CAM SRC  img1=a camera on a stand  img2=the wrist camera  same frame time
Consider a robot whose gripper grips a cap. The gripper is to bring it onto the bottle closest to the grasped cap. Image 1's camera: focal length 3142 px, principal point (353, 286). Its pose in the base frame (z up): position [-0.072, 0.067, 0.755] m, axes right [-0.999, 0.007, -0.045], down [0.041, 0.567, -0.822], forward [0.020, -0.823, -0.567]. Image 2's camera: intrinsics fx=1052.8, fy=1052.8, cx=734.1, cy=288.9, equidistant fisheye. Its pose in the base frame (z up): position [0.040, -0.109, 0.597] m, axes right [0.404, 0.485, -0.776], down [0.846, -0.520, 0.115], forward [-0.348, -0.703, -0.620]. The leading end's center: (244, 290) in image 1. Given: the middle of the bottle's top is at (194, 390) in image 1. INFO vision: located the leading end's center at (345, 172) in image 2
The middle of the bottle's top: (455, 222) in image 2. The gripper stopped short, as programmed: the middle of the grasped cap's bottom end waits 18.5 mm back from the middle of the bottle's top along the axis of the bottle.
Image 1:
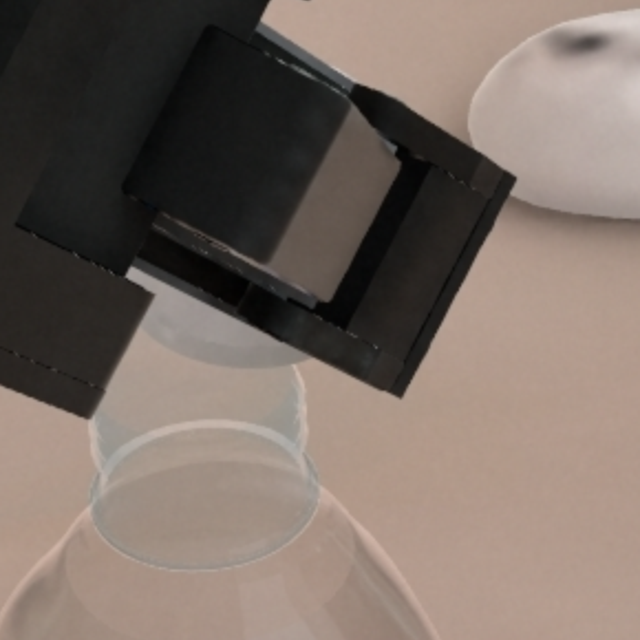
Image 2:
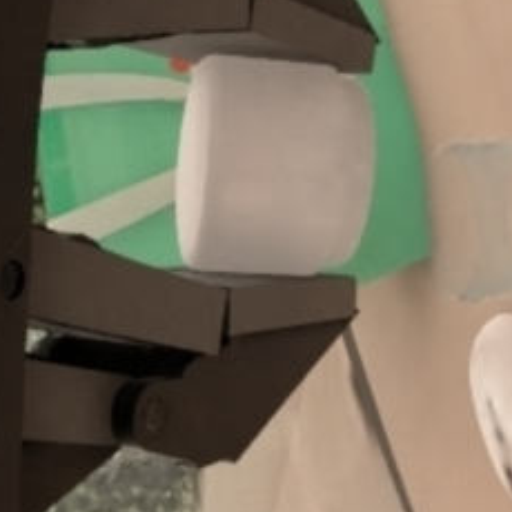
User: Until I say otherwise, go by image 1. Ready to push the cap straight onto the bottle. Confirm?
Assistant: Not yet. Swing the cap's rear end 7° left and 5° to the far side, pivoting on its leading end. Shift the cap 6.9 mm left and 6.3 mm to the far side. Then guide it straight on.
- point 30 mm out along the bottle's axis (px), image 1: (176, 184)
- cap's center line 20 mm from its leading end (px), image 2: (220, 162)
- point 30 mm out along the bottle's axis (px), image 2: (277, 239)
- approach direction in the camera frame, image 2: [0.78, -0.12, 0.62]
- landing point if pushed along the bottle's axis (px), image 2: (452, 164)
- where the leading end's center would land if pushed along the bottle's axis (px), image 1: (254, 415)
